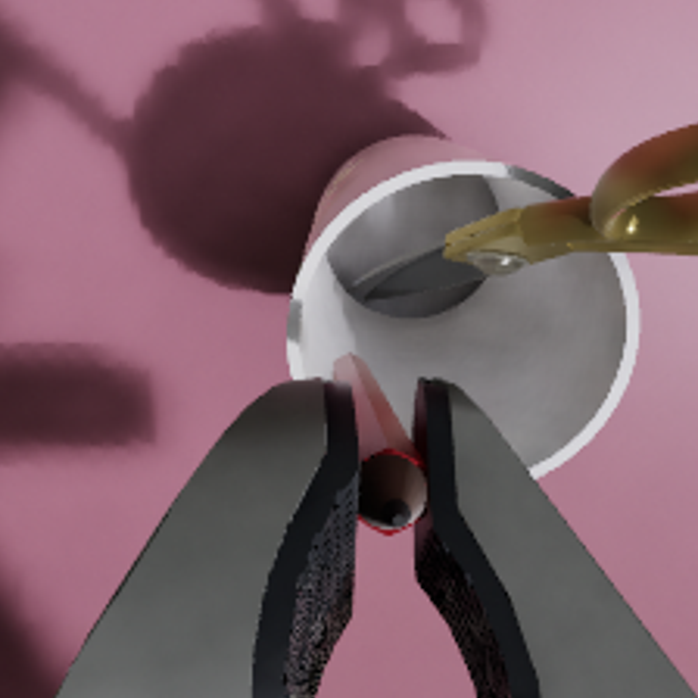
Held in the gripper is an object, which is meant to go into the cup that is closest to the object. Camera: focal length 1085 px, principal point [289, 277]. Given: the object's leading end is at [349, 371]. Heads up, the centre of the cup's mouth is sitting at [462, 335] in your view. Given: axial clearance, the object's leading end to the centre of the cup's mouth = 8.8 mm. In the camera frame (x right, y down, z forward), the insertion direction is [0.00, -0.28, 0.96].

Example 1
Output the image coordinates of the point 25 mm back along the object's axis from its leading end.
[352, 381]

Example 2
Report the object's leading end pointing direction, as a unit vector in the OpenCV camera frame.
[0.03, 0.01, 1.00]

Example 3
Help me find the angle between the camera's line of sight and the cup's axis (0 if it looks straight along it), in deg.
21.0°

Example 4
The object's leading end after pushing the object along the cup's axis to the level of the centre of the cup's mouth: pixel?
[347, 358]

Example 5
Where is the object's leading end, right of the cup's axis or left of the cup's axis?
left

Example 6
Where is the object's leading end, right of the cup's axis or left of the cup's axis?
left

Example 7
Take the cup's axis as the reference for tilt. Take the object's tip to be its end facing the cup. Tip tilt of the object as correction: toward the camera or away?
As correction, the tip should be tilted 16.1° toward the camera.

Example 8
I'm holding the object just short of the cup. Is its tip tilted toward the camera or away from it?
Away from the camera.
